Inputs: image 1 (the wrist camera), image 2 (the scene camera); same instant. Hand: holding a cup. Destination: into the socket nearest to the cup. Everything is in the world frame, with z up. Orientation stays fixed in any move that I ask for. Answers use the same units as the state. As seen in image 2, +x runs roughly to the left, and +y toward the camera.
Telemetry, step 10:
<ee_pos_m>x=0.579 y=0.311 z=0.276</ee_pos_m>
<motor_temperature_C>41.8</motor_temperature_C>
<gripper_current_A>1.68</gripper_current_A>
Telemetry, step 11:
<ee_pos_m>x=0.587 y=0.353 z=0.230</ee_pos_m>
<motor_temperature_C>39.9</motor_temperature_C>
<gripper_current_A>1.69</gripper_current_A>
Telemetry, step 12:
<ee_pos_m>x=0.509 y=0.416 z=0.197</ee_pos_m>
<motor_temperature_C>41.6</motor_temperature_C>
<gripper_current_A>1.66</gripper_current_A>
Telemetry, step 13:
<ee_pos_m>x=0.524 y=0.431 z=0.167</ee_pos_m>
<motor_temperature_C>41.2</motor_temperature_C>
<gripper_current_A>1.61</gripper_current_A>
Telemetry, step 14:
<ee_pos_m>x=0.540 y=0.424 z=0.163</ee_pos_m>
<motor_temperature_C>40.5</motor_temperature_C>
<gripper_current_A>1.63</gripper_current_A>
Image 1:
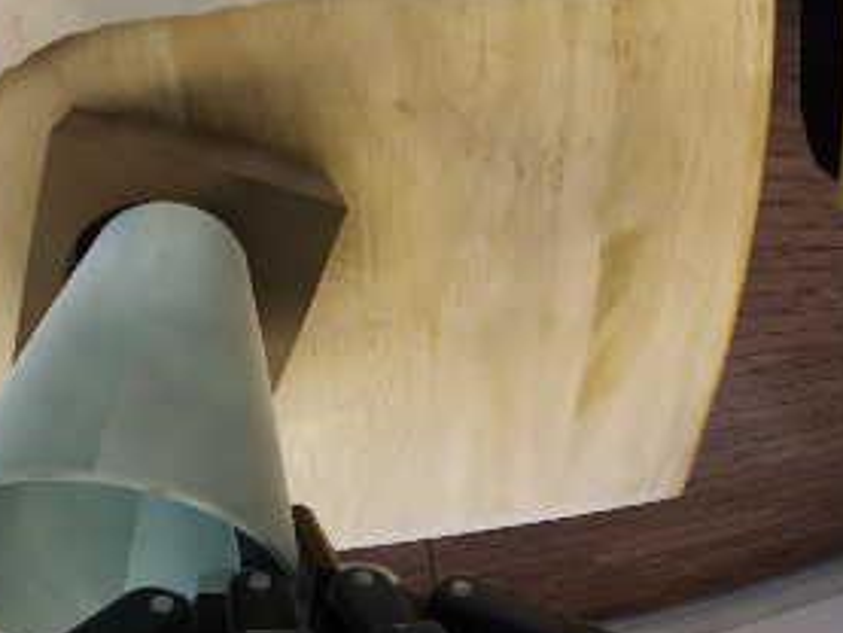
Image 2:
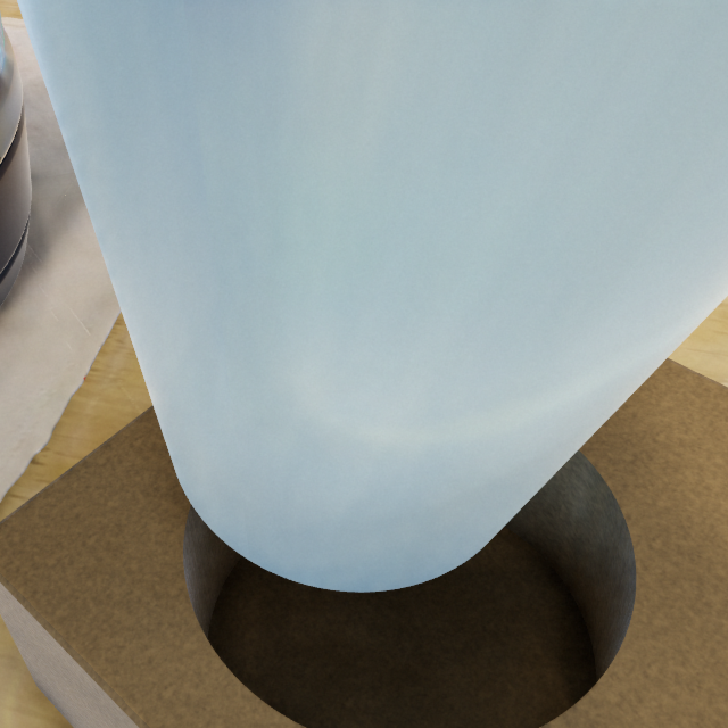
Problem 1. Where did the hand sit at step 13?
x=0.524 y=0.431 z=0.167
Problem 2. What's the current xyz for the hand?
x=0.540 y=0.424 z=0.163
